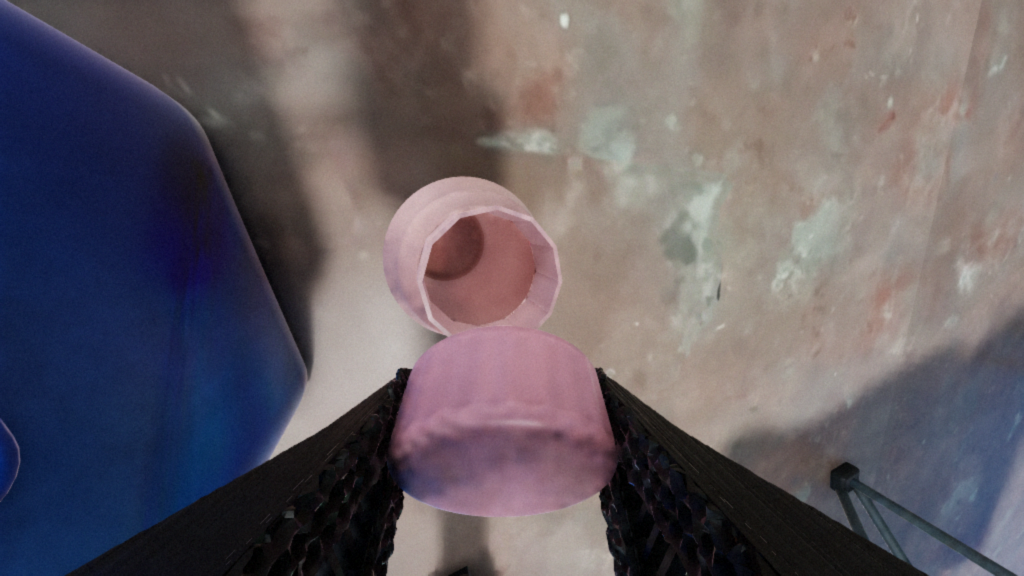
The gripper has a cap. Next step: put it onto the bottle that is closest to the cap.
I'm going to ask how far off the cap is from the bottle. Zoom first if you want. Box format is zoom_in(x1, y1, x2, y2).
zoom_in(250, 116, 710, 576)
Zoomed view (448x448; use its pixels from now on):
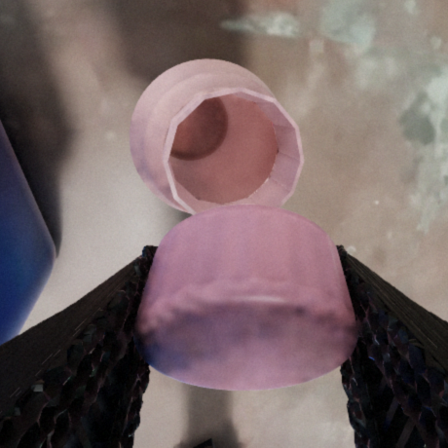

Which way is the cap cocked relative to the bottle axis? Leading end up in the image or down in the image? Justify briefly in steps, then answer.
Leading end at [247, 262]
20 mm back along its center line: [246, 330]
If it were straight, that would be at [268, 303]
The difference has a component of 30.7 px down in the image
At about 3.55 px/mm, that's 30.7 / 3.55 = 8.6 mm
Its rear end leans asin(8.6 / 20) = 25° that way, so its leading end points up in the image
Answer: Up

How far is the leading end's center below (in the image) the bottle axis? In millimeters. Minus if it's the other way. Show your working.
Leading end at [247, 262], bottle at [238, 161]
Gap along the axis ≈ 15.8 mm
Pushed straight on, it lands at [235, 240]
Its miss has a component of 78.6 px down in the image
Scale that way ≈ 2.79 px/mm
Offset = 78.6 / 2.79 = 28.2 mm
Answer: 28.2

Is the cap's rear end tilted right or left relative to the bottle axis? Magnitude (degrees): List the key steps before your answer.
Leading end at [247, 262]
20 mm back along its center line: [246, 330]
If it were straight, that would be at [268, 303]
The difference has a component of 19.1 px left
At about 3.96 px/mm, that's 19.1 / 3.96 = 4.8 mm
Its rear end leans asin(4.8 / 20) = 14° that way, so its leading end points right
Answer: Left, 14°

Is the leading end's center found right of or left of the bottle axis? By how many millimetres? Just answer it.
Left, 1.3 mm

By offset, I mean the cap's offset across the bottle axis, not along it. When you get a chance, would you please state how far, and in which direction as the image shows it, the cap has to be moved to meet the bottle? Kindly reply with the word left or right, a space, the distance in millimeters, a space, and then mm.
right 1.3 mm
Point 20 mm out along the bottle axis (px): [255, 175]
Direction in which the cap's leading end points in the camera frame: [-0.01, -0.61, 0.79]
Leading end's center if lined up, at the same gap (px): [251, 171]
